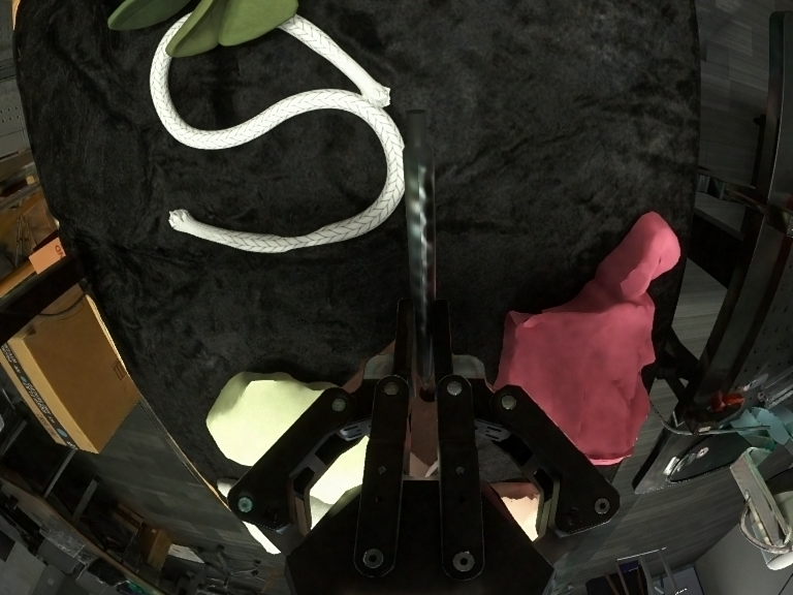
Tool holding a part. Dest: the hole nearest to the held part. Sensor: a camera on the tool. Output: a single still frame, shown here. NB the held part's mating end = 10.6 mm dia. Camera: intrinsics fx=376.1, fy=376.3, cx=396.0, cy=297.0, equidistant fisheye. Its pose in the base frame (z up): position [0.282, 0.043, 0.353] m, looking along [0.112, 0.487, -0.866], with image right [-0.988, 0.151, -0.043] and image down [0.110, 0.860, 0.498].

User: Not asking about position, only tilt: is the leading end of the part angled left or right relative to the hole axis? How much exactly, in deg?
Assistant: 8 deg right
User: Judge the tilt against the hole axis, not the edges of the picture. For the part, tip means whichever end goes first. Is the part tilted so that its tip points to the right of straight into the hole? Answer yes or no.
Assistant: yes
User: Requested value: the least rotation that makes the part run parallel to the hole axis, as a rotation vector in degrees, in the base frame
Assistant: [-10, 0, -5]
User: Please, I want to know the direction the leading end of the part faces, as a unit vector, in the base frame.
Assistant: [0.09, 0.97, -0.22]
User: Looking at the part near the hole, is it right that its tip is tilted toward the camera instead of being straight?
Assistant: Yes
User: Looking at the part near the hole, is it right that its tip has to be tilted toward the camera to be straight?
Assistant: No
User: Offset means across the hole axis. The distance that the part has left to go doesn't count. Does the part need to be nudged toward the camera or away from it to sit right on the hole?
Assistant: Away from it
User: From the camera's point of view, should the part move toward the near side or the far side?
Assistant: Toward the far side.
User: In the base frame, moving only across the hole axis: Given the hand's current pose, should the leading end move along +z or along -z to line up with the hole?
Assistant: -z
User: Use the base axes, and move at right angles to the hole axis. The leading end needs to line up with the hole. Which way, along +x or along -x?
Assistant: -x
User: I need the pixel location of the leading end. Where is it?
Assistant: (425, 388)
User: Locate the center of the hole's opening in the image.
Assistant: (429, 392)
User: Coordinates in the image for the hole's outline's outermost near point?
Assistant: (427, 402)
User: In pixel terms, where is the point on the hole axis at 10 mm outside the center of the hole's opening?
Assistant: (431, 386)
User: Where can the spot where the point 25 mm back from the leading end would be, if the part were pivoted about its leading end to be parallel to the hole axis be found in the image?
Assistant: (430, 368)
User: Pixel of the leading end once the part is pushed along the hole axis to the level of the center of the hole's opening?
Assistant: (423, 398)
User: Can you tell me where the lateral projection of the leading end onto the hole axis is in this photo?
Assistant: (431, 382)
